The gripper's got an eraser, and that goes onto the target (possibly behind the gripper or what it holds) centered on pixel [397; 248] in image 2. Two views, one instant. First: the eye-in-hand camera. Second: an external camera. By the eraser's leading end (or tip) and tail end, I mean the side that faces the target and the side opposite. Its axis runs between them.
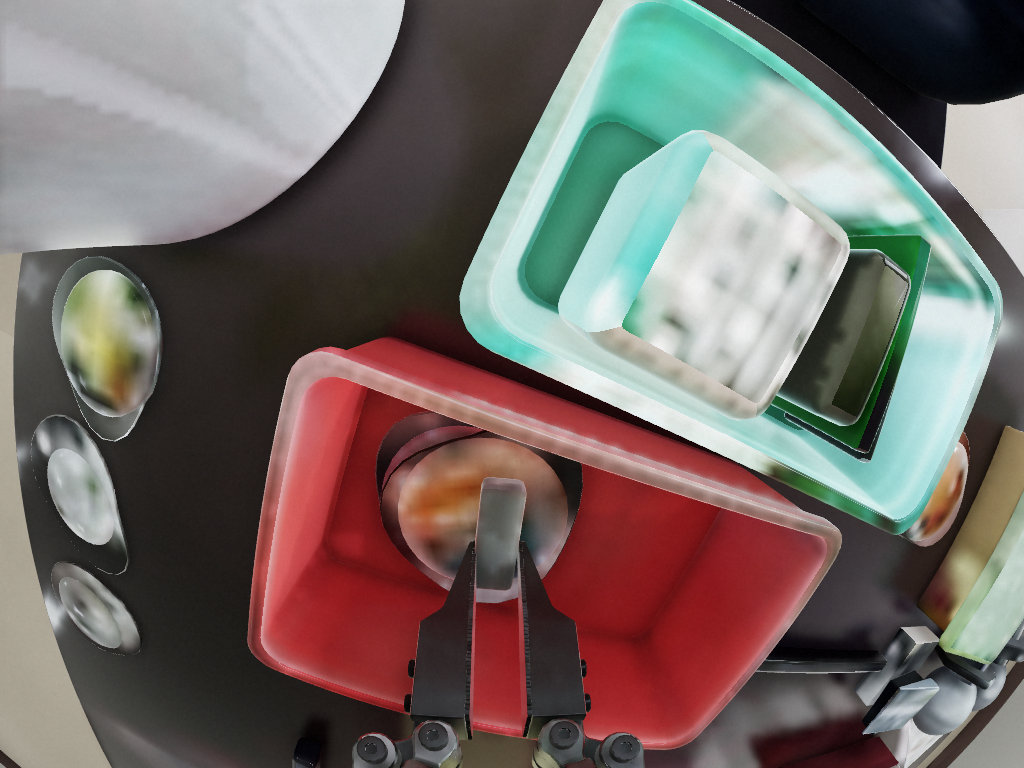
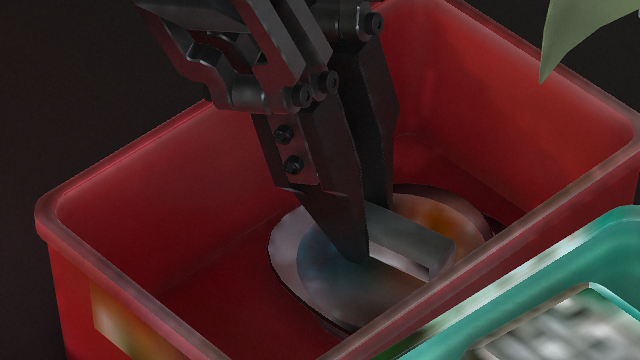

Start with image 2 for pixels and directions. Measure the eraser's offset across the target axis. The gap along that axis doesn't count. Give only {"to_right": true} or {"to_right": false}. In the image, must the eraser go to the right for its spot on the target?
{"to_right": true}

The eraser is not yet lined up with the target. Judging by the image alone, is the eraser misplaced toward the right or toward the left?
Toward the left

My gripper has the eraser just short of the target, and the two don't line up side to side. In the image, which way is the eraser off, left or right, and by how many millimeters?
Left, 1.9 mm

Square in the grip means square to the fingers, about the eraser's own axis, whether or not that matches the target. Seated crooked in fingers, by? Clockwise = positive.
+5.6°

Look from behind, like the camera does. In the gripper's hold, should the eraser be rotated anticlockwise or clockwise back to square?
It should be rotated anticlockwise by 5.6 degrees.

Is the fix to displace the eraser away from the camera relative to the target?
Yes

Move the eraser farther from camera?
Yes
